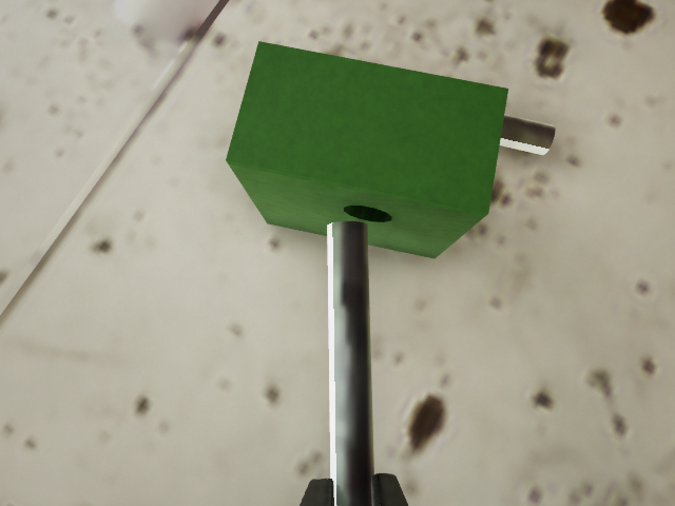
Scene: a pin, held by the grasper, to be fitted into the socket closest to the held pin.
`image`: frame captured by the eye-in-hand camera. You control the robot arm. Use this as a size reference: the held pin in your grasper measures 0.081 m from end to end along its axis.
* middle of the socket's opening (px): (367, 214)
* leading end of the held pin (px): (347, 225)
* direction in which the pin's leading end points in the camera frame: [-0.02, -0.99, 0.17]
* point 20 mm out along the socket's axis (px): (350, 297)
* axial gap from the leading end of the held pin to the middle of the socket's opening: 4.9 mm
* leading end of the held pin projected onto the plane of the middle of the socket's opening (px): (351, 205)
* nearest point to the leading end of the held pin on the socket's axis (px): (363, 233)
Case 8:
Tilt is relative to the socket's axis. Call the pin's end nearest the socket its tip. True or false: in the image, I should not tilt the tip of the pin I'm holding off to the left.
True
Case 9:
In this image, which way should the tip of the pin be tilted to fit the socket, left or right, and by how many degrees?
Right, 13.2 degrees
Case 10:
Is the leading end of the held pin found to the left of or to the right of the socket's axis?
left
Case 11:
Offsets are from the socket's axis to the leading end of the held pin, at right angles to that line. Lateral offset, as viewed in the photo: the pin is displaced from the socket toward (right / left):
Left
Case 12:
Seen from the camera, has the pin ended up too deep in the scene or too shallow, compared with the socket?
Too shallow
